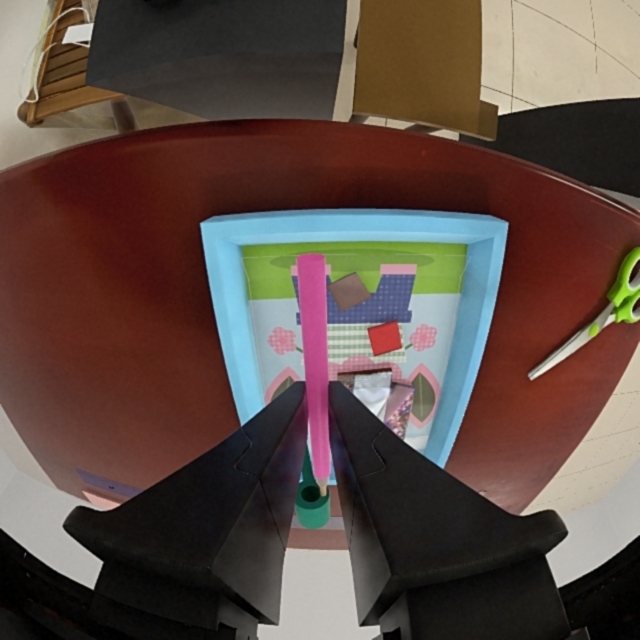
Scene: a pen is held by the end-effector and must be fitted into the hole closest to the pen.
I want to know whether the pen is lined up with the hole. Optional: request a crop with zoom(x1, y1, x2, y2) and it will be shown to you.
zoom(280, 450, 380, 550)
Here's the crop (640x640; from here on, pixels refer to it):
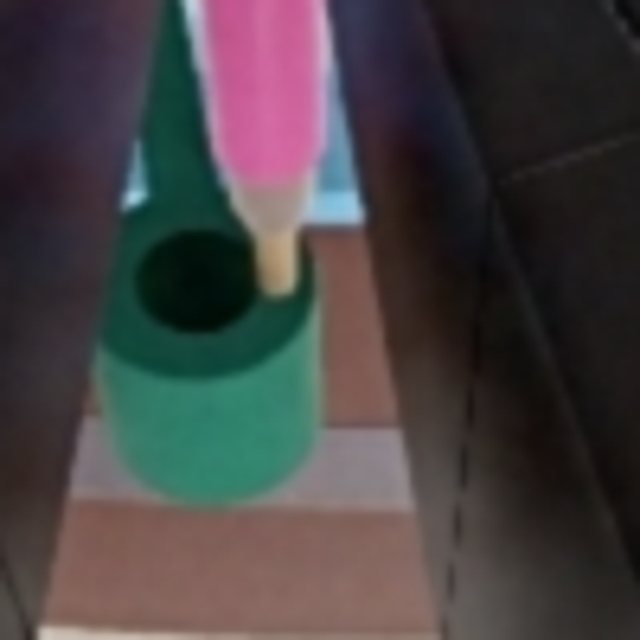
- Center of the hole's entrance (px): (197, 280)
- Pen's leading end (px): (277, 280)
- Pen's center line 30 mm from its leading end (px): (263, 41)
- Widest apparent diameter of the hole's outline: 128 px
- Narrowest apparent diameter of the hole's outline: 104 px
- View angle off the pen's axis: 30.0°
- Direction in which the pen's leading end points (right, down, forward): [0.04, 0.88, 0.47]
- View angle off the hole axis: 30.7°

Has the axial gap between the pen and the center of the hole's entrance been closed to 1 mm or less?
Yes
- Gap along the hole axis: 0.7 mm
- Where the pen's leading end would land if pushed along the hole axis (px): (277, 285)

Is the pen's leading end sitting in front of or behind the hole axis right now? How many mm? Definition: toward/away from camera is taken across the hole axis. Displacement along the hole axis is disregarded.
In front, 1.0 mm

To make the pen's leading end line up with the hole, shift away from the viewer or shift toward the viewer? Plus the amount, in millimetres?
Away, 1.0 mm

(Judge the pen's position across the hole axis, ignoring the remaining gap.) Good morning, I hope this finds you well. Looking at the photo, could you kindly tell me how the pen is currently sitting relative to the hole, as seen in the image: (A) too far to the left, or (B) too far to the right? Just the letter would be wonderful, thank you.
B
